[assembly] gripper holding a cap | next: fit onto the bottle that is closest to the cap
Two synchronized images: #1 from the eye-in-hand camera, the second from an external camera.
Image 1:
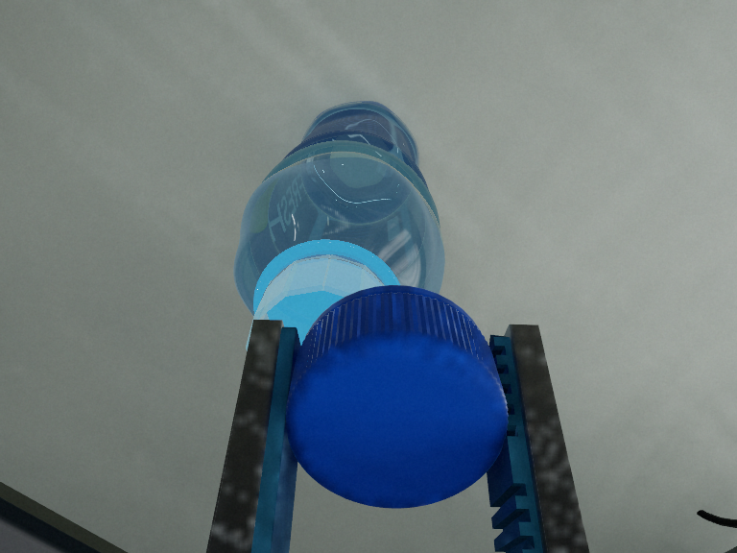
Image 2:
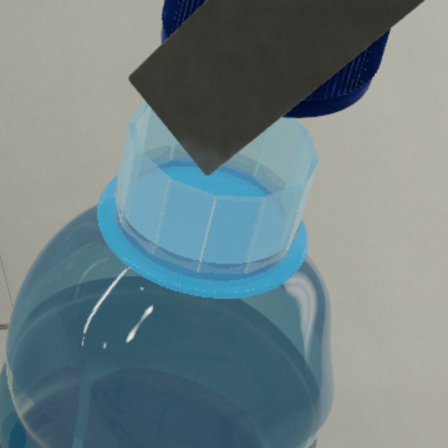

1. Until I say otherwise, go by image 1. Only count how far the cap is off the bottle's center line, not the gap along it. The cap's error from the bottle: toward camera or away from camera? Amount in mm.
Toward camera, 4.4 mm.
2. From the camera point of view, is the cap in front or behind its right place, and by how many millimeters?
In front, 4.4 mm
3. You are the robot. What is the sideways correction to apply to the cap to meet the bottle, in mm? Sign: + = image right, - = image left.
-16.6 mm
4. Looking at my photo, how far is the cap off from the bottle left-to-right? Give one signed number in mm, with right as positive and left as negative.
+16.6 mm
